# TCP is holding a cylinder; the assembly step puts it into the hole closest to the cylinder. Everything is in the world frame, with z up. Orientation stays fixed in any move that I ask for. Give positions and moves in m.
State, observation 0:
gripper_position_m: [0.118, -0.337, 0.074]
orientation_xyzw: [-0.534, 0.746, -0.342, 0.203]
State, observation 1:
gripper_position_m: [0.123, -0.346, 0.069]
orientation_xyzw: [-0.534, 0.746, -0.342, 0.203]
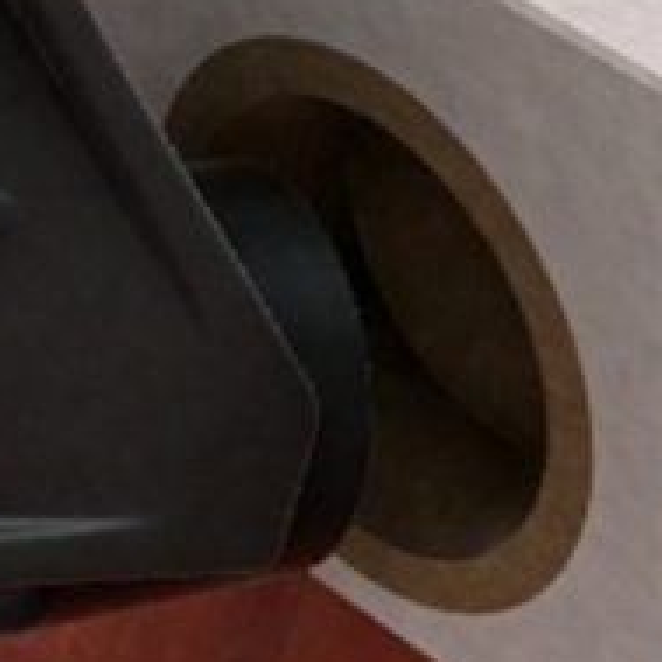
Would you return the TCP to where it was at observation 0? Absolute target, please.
[0.118, -0.337, 0.074]

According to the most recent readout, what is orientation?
[-0.534, 0.746, -0.342, 0.203]
